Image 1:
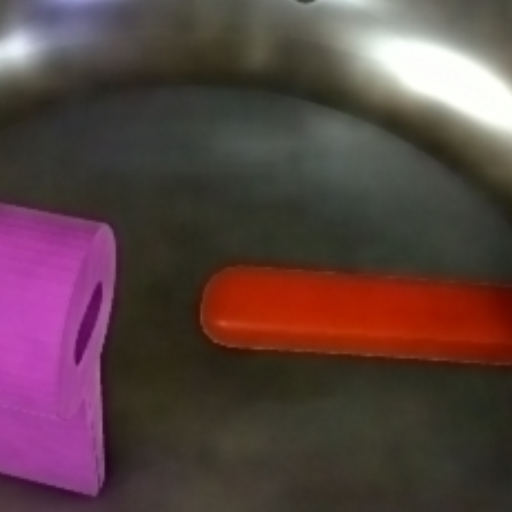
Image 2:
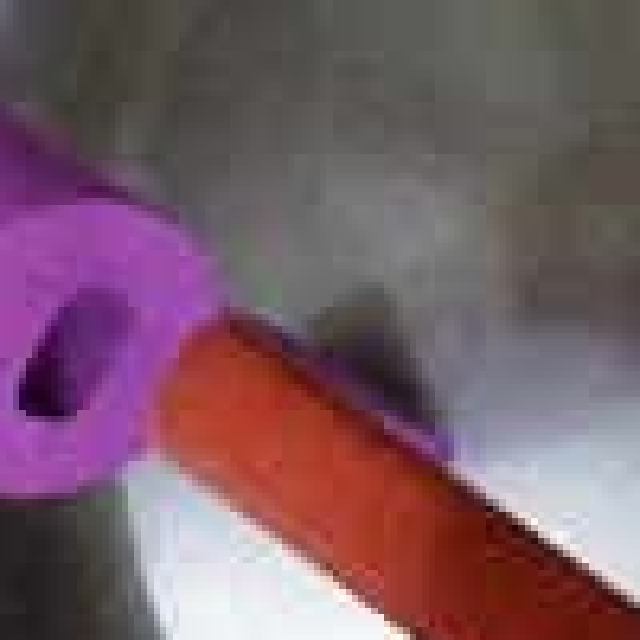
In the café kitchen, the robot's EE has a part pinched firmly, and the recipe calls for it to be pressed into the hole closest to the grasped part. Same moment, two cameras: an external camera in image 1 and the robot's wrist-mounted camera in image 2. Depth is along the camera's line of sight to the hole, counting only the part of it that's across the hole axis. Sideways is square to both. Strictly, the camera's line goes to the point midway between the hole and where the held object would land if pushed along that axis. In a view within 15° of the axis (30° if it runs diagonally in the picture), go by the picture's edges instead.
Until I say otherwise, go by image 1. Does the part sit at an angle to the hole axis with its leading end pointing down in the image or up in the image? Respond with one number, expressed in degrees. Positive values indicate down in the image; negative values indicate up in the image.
7
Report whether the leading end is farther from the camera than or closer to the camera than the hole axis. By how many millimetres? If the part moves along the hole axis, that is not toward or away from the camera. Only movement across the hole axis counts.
0 mm
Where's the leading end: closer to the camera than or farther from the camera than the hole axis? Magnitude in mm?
0 mm
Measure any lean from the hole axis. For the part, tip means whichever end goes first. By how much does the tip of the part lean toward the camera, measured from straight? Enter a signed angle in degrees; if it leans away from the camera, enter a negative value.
-6°
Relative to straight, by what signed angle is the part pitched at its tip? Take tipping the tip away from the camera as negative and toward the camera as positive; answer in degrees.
-6°
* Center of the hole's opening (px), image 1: (88, 322)
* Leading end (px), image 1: (204, 303)
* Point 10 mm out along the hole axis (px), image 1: (138, 333)
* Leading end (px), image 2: (183, 374)
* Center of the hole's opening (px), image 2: (77, 353)
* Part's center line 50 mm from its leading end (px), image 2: (452, 569)
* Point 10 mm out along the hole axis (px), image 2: (128, 391)
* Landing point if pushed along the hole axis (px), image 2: (70, 293)
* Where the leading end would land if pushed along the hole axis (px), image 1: (97, 281)
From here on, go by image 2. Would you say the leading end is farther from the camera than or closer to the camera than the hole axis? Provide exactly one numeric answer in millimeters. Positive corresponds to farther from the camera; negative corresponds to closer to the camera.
-6
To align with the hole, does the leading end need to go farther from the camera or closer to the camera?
Farther
